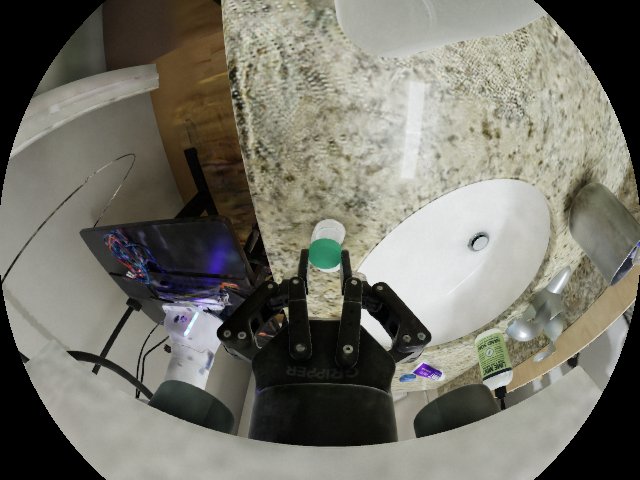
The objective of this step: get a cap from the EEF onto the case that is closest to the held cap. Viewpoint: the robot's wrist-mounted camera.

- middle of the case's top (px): (329, 238)
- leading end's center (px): (325, 251)
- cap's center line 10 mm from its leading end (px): (324, 259)
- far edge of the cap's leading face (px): (324, 263)
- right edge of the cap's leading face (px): (342, 253)
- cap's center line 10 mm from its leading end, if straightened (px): (324, 259)
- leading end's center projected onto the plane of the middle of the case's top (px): (326, 243)
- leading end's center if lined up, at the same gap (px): (328, 246)
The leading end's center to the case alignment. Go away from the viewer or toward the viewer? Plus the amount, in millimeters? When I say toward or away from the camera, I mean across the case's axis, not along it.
toward, 7 mm
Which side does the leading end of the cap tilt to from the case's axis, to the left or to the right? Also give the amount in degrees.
left, 1 degree
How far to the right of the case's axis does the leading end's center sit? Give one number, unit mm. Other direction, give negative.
-2
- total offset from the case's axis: 7 mm
